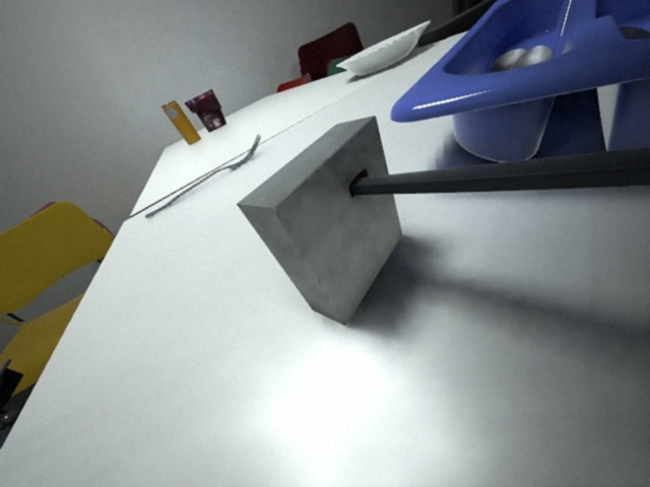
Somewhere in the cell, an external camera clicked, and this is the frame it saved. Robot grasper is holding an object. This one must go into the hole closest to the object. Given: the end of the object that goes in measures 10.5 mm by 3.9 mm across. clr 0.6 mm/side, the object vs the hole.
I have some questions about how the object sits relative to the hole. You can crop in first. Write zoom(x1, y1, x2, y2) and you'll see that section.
zoom(310, 90, 480, 260)
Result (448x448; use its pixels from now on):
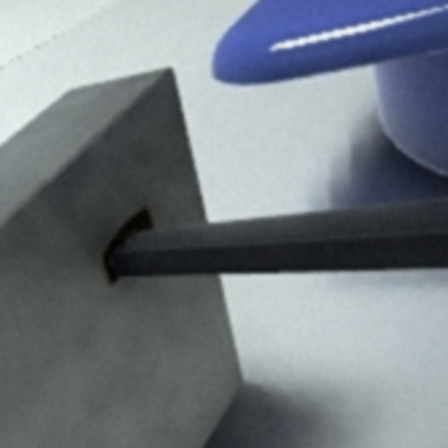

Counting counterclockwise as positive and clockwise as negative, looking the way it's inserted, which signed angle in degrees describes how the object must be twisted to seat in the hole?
16°

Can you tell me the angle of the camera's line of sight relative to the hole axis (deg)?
56

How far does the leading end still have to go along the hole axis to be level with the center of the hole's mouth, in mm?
1.4 mm

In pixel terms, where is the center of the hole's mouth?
(128, 243)

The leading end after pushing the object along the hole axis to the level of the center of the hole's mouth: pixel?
(119, 251)

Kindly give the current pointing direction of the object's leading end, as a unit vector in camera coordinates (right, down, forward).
[-0.71, -0.11, 0.69]

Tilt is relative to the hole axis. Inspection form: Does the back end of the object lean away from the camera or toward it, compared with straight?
The back end leans 2° toward the camera.

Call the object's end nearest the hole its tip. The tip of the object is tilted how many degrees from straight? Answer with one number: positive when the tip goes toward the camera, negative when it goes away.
-2°

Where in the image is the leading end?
(128, 251)

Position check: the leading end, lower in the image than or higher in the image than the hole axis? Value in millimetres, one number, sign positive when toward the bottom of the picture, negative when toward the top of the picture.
1.0

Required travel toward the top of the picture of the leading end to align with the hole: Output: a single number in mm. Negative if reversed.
1.0

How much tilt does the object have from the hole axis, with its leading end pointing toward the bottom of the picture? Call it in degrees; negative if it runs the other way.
4

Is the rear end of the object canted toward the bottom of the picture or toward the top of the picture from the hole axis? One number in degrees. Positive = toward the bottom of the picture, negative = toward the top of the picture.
-4

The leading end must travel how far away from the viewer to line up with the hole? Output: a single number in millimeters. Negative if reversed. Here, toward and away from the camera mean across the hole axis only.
2.0

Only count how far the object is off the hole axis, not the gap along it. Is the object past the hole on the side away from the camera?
No

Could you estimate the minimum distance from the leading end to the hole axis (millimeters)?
2.2
